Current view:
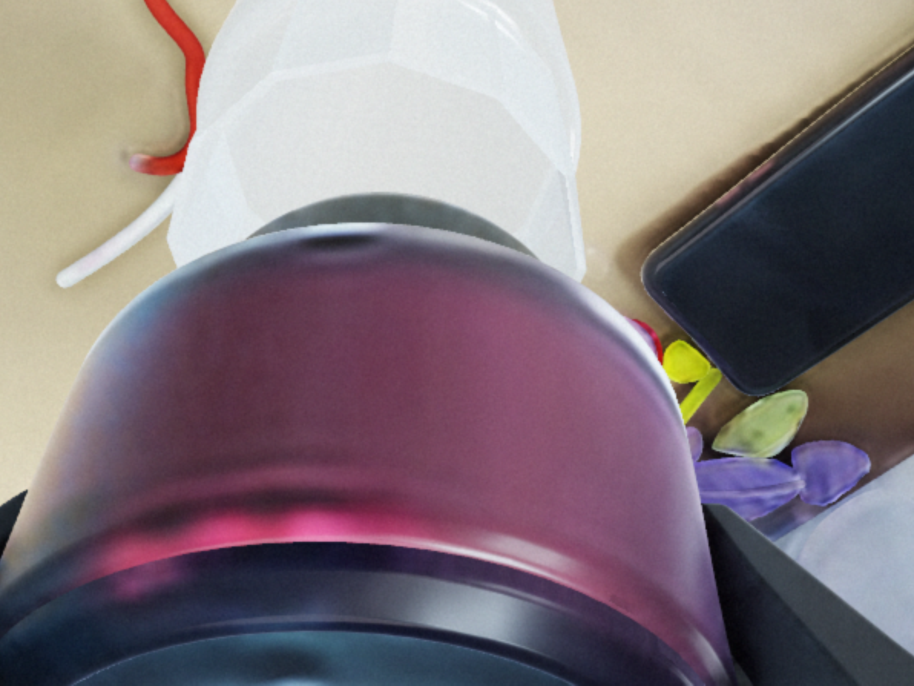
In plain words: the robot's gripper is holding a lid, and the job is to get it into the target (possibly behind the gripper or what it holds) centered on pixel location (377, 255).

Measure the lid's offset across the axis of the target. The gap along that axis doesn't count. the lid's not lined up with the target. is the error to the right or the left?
to the right
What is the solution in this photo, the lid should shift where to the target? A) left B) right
A
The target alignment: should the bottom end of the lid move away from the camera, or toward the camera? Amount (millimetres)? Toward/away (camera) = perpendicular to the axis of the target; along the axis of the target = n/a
toward, 0.1 mm
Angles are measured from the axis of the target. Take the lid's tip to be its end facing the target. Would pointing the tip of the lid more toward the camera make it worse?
Yes
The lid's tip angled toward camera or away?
toward
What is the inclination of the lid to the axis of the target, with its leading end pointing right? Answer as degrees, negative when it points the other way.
0
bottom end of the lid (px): x=390, y=332
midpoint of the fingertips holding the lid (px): x=375, y=538
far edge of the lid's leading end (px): x=378, y=453
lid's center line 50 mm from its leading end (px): x=360, y=666
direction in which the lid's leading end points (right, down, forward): [0.02, -0.63, 0.78]
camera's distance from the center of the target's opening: 15.6 cm
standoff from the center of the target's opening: 19.5 mm
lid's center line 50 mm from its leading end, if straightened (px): x=366, y=639
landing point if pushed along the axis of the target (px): x=396, y=257
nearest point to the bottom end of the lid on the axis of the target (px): x=369, y=330
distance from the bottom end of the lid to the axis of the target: 2.9 mm
